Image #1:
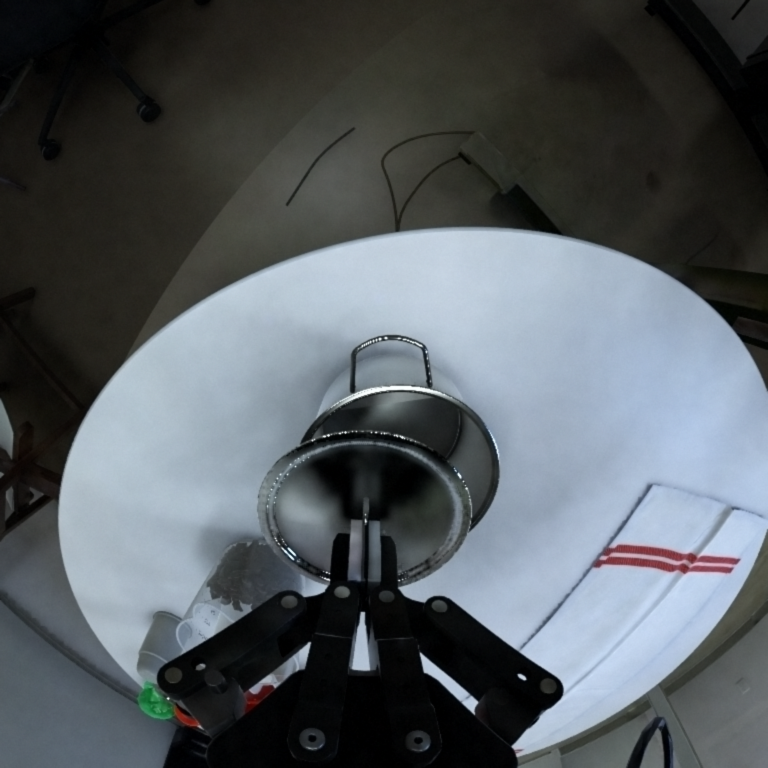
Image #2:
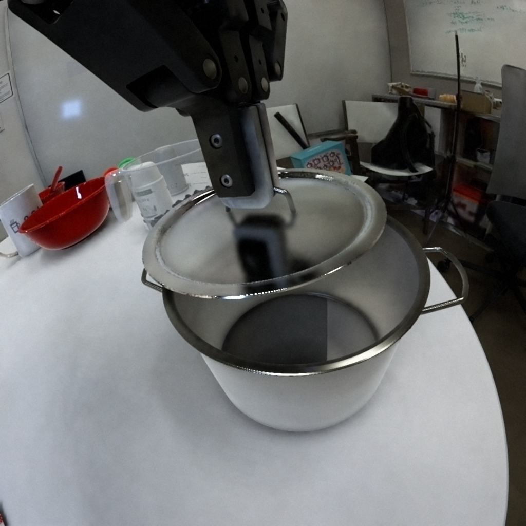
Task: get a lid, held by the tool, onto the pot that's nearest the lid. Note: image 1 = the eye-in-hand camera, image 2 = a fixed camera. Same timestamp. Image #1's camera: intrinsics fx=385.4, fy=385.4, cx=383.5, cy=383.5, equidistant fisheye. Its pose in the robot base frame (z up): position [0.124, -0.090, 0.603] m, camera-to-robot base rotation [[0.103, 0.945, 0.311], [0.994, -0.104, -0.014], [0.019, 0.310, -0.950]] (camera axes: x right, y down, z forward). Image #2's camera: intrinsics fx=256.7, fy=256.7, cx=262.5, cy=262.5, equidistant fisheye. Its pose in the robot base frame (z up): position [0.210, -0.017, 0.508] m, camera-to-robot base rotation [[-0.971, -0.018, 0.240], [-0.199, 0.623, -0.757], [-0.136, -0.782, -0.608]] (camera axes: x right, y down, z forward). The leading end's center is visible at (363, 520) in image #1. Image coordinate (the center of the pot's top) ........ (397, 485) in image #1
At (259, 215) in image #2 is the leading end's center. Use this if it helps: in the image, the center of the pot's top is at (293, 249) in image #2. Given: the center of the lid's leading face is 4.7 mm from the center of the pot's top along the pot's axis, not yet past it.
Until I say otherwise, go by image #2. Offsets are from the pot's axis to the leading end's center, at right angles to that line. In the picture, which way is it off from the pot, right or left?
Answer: left
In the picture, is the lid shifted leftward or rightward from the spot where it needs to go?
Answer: It's shifted leftward.
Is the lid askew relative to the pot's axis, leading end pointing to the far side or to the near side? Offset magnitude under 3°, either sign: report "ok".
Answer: ok
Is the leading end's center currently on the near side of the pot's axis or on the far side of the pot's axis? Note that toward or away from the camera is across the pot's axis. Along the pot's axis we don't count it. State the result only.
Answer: Far side
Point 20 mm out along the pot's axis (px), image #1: (399, 511)
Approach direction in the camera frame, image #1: [-0.02, -0.31, 0.95]
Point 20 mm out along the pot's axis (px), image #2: (288, 197)
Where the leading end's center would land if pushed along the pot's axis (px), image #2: (261, 225)
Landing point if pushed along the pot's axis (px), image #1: (364, 514)
